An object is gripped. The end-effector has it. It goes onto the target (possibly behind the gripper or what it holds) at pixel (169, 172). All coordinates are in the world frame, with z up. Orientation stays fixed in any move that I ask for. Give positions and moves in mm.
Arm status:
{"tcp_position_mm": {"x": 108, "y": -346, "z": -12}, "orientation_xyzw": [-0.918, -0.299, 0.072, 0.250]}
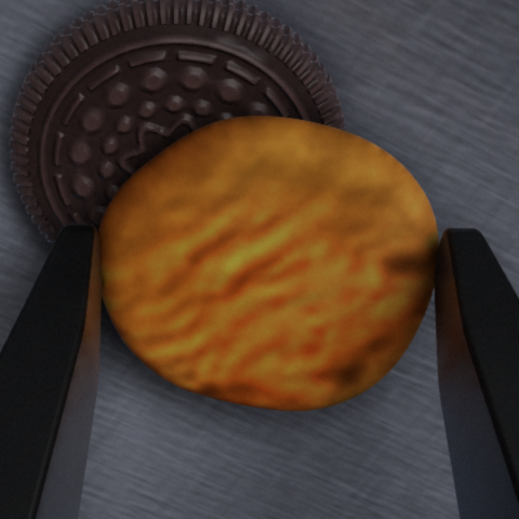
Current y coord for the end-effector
-346 mm
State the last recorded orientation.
[-0.918, -0.299, 0.072, 0.250]
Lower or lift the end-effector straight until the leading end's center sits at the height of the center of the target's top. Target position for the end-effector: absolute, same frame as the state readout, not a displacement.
{"x": 108, "y": -346, "z": -13}
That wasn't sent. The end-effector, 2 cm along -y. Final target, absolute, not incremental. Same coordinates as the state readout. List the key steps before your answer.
Now at {"x": 108, "y": -346, "z": -12}
Move by {"x": 0, "y": -20, "z": 0}
x: 108 + 0 = 108
y: -346 - 20 = -366
z: -12 + 0 = -12
Answer: {"x": 108, "y": -366, "z": -12}
